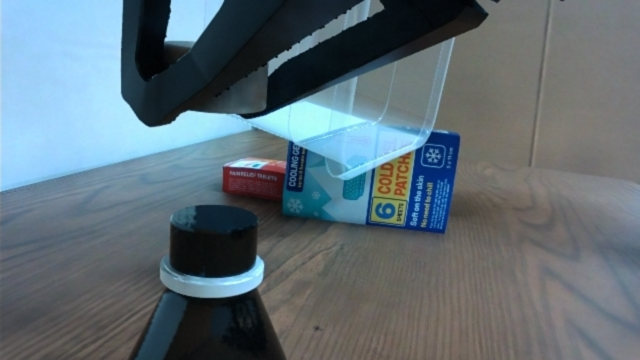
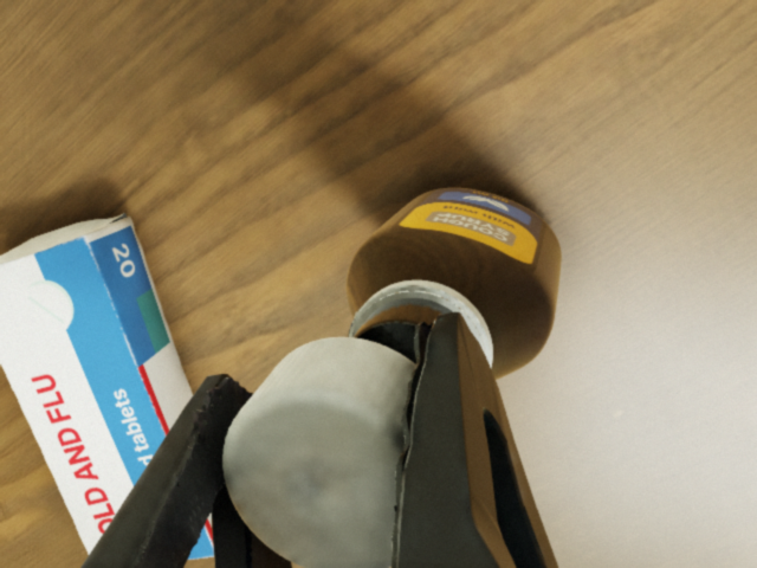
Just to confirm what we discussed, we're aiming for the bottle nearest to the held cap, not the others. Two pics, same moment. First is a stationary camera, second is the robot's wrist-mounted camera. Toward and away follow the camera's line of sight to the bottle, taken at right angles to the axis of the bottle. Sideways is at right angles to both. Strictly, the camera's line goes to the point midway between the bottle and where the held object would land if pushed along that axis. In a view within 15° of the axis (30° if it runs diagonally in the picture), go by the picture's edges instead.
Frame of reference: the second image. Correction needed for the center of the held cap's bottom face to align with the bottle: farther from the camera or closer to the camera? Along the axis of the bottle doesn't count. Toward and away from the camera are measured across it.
farther
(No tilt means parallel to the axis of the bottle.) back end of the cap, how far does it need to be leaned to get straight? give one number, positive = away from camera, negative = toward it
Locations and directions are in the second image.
-5°
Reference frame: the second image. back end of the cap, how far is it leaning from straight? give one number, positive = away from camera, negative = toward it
+5°
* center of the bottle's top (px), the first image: (215, 216)
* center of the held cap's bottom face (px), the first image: (212, 102)
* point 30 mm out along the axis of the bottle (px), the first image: (221, 112)
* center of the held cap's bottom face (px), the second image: (356, 429)
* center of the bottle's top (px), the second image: (401, 383)
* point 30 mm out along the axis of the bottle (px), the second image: (358, 461)
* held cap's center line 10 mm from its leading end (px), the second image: (334, 466)
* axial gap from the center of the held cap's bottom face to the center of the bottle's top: 32 mm
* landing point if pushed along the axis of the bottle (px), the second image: (403, 351)
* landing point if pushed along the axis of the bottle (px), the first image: (207, 210)
